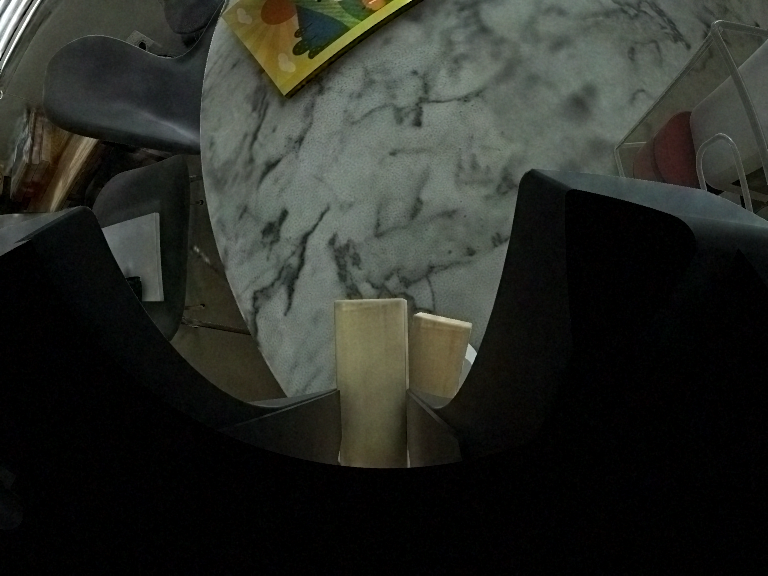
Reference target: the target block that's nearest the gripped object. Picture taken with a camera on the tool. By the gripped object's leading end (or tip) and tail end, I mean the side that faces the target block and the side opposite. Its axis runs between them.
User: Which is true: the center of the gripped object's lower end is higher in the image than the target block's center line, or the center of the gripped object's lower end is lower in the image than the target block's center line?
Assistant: higher

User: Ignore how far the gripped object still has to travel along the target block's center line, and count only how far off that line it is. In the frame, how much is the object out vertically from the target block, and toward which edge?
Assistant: 8 mm, toward the top edge

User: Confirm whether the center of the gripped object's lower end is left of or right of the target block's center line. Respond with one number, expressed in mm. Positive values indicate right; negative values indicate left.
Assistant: -14

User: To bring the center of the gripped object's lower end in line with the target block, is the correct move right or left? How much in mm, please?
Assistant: 14 mm right

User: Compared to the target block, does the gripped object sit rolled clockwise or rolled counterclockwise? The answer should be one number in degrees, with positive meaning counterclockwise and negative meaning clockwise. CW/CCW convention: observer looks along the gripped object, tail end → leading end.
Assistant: 13

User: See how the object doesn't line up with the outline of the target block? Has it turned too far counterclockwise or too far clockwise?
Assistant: counterclockwise

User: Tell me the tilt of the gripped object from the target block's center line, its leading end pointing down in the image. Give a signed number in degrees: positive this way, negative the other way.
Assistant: 5

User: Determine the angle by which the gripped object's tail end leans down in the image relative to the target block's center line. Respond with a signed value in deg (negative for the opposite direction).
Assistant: -5

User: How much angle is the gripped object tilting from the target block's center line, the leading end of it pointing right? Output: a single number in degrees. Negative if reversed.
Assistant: -9

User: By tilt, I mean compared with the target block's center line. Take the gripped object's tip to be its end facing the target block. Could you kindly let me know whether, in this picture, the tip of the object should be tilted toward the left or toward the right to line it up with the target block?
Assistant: The tip should be tilted toward the right.

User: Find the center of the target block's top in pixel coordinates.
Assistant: (422,406)

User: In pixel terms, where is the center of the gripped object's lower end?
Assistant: (377,398)

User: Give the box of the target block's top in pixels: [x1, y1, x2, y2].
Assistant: [379, 313, 472, 485]

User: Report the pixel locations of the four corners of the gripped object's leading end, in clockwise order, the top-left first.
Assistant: (343,301), (407,299), (410,486), (350,484)

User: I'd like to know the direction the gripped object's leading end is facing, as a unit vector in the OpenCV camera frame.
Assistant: [0.13, 0.07, 0.99]

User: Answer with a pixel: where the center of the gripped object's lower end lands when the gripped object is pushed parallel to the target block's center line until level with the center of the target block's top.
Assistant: (390,385)

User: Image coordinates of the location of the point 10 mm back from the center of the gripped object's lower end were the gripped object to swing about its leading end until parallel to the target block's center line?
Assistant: (368,407)
